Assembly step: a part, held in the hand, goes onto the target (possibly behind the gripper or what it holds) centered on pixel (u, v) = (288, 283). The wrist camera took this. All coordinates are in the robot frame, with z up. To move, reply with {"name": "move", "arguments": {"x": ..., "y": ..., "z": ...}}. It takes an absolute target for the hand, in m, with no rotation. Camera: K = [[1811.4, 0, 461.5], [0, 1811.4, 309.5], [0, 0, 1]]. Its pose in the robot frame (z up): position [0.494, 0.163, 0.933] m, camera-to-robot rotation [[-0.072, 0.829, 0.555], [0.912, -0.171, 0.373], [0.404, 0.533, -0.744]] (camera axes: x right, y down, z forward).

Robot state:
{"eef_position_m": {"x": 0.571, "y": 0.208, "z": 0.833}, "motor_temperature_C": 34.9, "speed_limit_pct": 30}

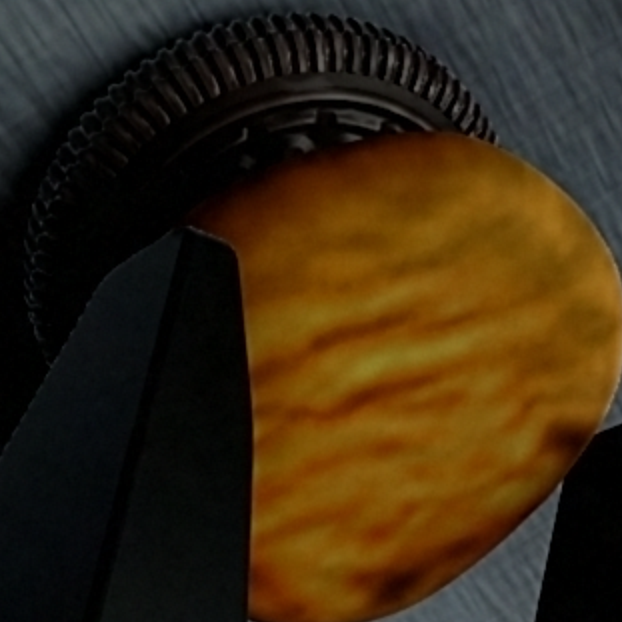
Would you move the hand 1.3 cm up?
{"name": "move", "arguments": {"x": 0.571, "y": 0.208, "z": 0.846}}
